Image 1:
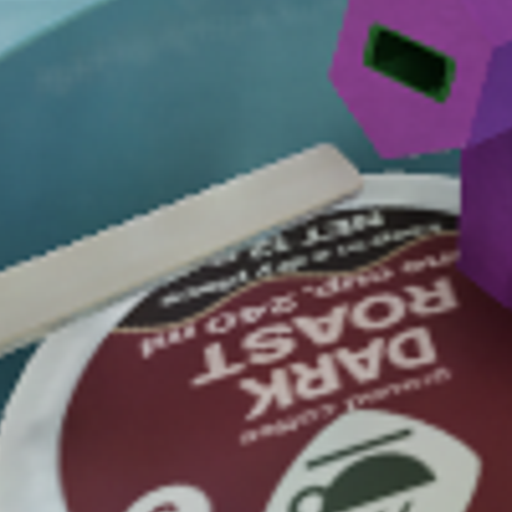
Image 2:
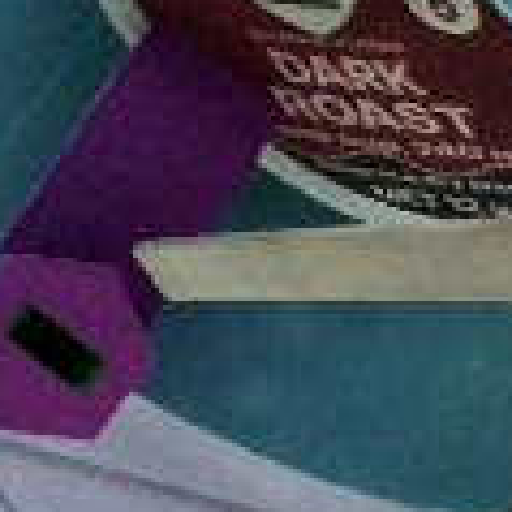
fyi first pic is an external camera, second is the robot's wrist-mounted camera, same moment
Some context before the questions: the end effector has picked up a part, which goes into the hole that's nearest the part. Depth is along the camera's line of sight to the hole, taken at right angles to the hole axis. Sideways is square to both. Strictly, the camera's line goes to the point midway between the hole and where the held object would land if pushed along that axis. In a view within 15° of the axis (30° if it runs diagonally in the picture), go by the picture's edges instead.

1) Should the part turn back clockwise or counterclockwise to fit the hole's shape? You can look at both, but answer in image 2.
counterclockwise

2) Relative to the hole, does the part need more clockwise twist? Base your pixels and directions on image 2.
No.

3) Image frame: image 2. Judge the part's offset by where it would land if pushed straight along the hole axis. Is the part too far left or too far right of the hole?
right

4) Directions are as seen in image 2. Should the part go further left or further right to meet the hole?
left

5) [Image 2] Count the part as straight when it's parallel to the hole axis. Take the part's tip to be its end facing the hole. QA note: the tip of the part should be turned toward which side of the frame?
Right

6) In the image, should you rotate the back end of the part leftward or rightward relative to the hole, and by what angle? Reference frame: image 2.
Leftward, 5°

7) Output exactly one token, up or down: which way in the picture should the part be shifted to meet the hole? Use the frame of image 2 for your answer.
down
